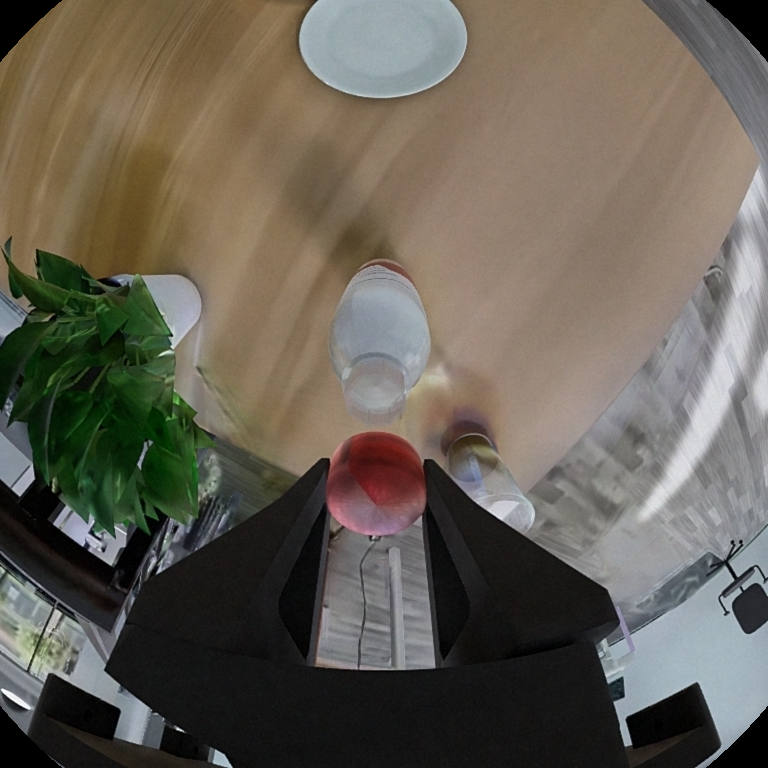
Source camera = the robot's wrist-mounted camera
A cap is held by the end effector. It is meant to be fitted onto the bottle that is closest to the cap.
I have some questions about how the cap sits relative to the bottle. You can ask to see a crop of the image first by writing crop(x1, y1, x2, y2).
crop(270, 320, 470, 520)
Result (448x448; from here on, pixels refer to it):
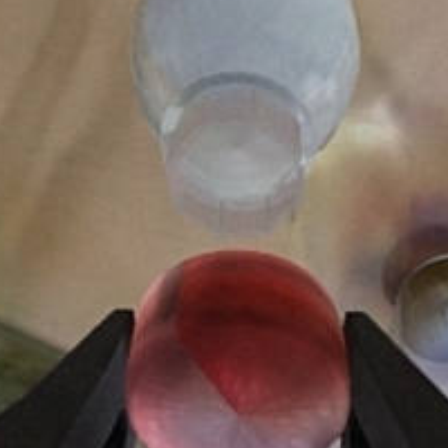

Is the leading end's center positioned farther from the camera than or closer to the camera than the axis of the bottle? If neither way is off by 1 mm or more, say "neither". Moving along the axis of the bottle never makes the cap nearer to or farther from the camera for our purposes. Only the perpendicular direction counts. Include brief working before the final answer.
Leading end at [239, 337], bottle at [235, 182]
Gap along the axis ≈ 34.6 mm
Pushed straight on, it lands at [243, 214]
Its miss has a component of 31.2 px farther from the camera
Scale that way ≈ 4.47 px/mm
Offset = 31.2 / 4.47 = 7.0 mm
Answer: farther

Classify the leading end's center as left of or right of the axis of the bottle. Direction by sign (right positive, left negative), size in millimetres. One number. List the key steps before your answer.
Leading end at [239, 337], bottle at [235, 182]
Gap along the axis ≈ 34.6 mm
Pushed straight on, it lands at [243, 214]
Its miss has a component of 9.2 px right
Scale that way ≈ 5.3 px/mm
Offset = 9.2 / 5.3 = 1.7 mm
Answer: 1.7

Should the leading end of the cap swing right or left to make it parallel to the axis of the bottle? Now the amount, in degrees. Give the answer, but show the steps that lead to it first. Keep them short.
Leading end at [239, 337]
10 mm back along its center line: [239, 380]
If it were straight, that would be at [237, 383]
The difference has a component of 1.2 px right
At about 6.94 px/mm, that's 1.2 / 6.94 = 0.2 mm
Its rear end leans asin(0.2 / 10) = 1° that way, so its leading end points left
Answer: right, 1 degree

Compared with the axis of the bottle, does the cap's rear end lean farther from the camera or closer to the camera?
closer
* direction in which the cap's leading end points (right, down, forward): [-0.01, -0.42, 0.91]
